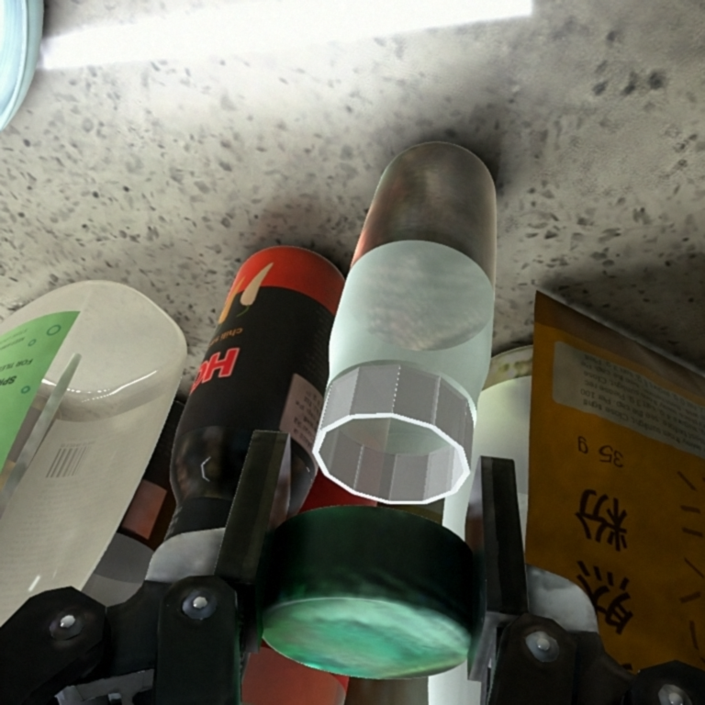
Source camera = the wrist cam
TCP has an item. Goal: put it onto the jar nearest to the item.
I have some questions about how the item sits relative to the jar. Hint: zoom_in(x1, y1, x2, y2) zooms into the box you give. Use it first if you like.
zoom_in(190, 265, 630, 705)
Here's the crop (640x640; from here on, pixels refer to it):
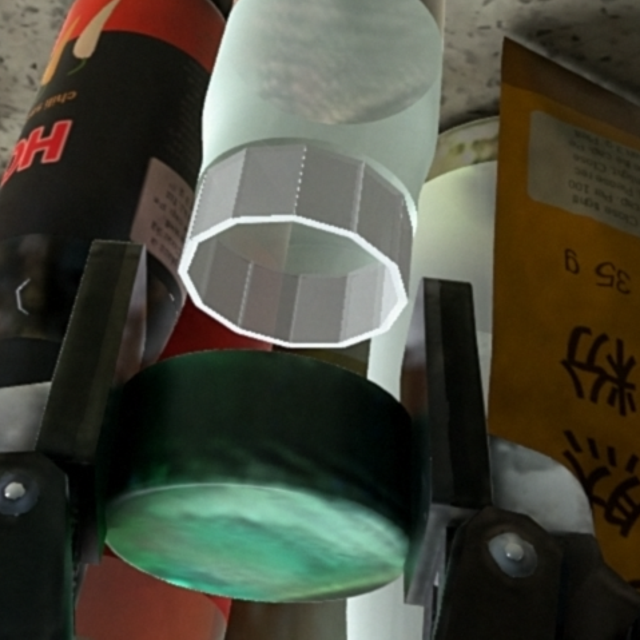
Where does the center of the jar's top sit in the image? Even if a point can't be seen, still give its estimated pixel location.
[291, 286]
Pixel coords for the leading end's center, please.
[264, 424]
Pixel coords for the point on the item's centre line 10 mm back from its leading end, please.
[258, 494]
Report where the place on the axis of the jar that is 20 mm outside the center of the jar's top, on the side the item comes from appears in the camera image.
[272, 400]
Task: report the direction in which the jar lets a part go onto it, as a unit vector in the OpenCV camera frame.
[0.17, -0.73, 0.67]
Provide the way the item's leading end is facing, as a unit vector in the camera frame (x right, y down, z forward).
[0.10, -0.74, 0.66]
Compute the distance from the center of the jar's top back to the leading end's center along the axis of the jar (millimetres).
26.1
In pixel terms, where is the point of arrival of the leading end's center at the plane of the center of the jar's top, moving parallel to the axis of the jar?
[290, 269]
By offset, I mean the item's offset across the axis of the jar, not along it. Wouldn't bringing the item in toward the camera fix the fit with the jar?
No
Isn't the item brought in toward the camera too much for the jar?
Yes
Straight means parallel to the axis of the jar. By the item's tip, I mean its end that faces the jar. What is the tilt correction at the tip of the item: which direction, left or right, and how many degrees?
Right, 4°
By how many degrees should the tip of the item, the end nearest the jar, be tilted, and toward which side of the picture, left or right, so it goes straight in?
4° to the right
